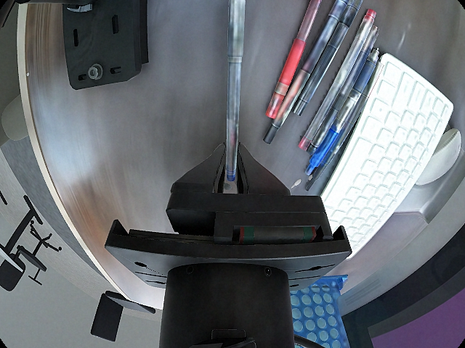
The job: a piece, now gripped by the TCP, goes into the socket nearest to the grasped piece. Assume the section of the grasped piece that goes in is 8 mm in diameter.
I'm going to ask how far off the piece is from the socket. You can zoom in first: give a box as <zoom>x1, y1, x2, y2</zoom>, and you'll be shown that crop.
<zoom>190, 130, 290, 230</zoom>
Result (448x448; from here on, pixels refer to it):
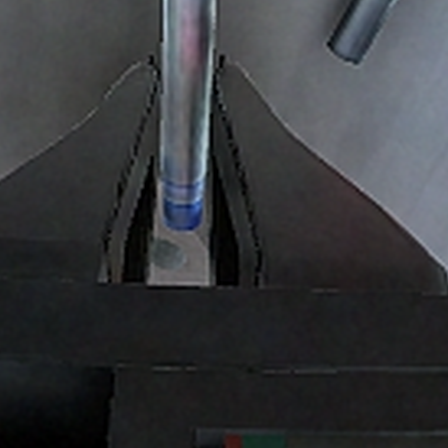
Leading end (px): [182, 220]
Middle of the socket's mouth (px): [164, 253]
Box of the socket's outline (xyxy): [142, 238, 186, 270]
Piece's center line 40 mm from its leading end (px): [188, 35]
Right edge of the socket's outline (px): [185, 263]
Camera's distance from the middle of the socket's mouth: 17.9 cm
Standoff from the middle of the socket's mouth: 0.0114 m
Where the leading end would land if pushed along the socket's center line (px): [163, 262]
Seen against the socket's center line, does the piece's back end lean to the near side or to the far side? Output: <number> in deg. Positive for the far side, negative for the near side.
-5
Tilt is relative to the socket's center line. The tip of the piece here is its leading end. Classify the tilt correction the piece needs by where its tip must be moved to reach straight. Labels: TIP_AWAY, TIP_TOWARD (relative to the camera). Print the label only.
TIP_TOWARD
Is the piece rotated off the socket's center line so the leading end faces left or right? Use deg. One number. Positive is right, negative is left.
+18
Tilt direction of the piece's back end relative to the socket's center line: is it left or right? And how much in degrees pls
Left, 18 degrees
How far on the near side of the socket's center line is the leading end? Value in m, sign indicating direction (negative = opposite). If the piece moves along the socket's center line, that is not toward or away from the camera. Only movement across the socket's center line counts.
+0.0026
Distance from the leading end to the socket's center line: 0.0027 m
